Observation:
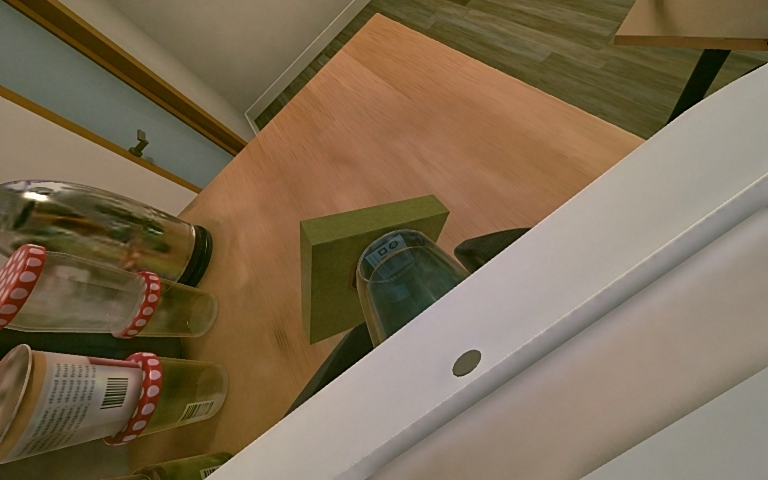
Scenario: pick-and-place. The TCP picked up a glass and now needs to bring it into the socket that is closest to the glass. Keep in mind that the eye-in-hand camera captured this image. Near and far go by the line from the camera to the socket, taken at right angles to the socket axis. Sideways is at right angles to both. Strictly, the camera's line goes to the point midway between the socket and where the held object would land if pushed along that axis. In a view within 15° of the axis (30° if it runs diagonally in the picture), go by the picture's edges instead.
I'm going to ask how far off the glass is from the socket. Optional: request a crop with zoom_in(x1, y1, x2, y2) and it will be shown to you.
zoom_in(280, 170, 470, 360)
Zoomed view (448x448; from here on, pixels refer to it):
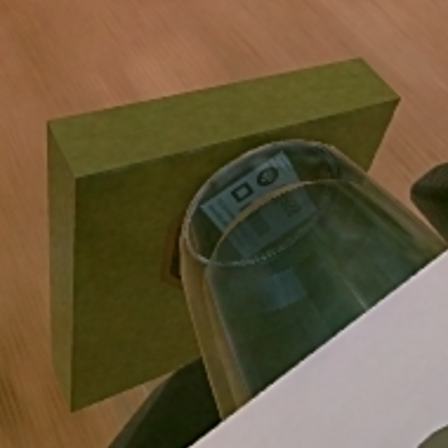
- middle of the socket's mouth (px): (258, 223)
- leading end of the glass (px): (259, 205)
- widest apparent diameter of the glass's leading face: 174 px
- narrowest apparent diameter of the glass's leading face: 101 px
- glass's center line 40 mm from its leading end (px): (335, 319)
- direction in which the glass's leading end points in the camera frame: [-0.44, -0.64, 0.62]
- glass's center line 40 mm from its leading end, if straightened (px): (341, 322)
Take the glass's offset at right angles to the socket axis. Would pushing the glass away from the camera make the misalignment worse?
No
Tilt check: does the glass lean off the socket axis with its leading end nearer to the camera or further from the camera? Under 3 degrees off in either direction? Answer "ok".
further
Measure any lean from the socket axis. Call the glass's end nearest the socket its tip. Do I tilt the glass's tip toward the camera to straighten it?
Yes.
